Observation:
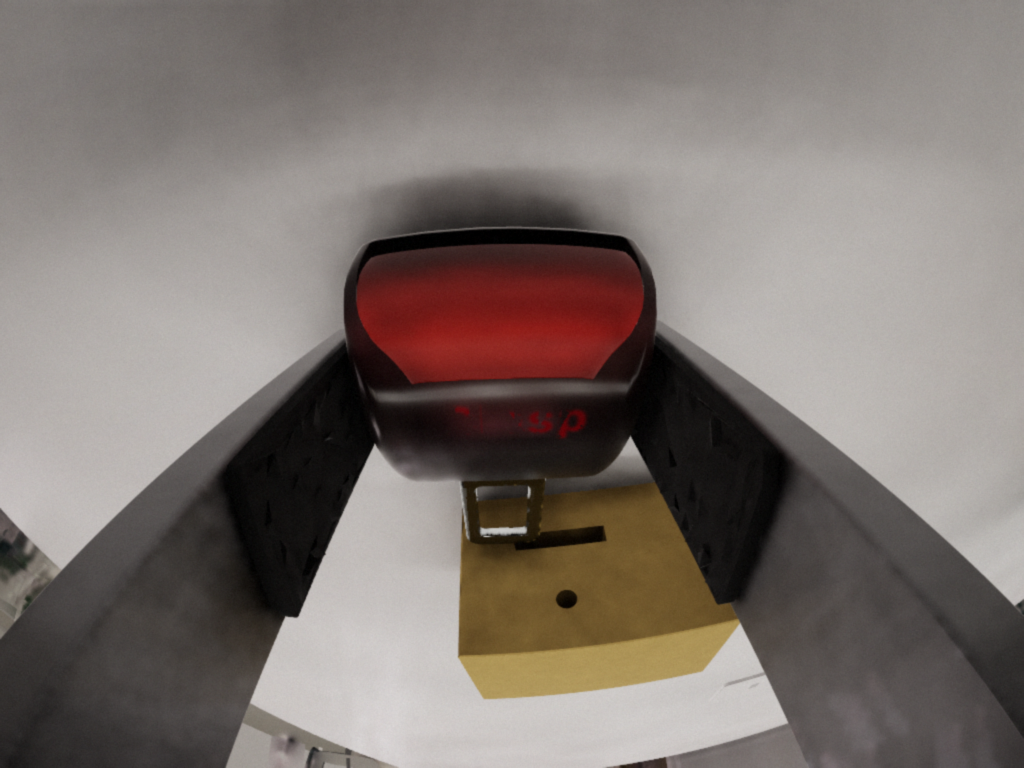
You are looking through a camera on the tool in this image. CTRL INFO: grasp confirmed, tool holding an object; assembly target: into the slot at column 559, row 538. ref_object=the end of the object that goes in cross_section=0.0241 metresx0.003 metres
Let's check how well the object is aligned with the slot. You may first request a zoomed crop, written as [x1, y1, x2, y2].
[280, 220, 680, 620]
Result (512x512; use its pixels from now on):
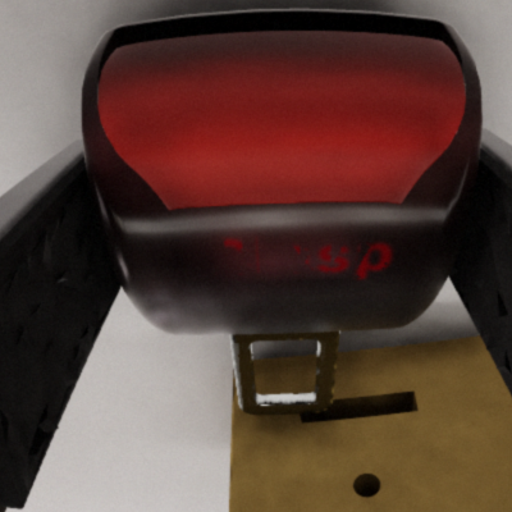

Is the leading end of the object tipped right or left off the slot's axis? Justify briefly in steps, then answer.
Leading end at [286, 410]
50 mm back along its center line: [283, 253]
If it were straight, that would be at [254, 242]
The difference has a component of 28.5 px right
At about 6.14 px/mm, that's 28.5 / 6.14 = 4.6 mm
Its back end leans asin(4.6 / 50) = 5° that way, so its leading end points left
Answer: left

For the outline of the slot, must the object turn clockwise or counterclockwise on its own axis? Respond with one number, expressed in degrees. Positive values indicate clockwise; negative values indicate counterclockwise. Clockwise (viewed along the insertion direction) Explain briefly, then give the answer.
Across its leading end, its midline runs from [245, 411] to [326, 408]
Matched to the slot, that would run from [245, 410] to [326, 408]
So it's rolled about 0°
Answer: 0

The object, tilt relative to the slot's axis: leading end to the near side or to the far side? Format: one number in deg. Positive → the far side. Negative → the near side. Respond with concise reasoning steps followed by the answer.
If it were straight, the object would be seen about 34° from end-on
It's seen about 30° from end-on
Its back end leans 34 - 30 = 4° to the near side, so its leading end points to the far side
Answer: 4

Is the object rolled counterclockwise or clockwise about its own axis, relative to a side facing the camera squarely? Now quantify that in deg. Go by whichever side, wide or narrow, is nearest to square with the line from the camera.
1° counterclockwise
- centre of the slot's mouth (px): [357, 407]
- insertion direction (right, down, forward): [0.09, 0.79, 0.61]
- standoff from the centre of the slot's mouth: 1.5 mm
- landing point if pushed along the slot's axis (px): [286, 413]
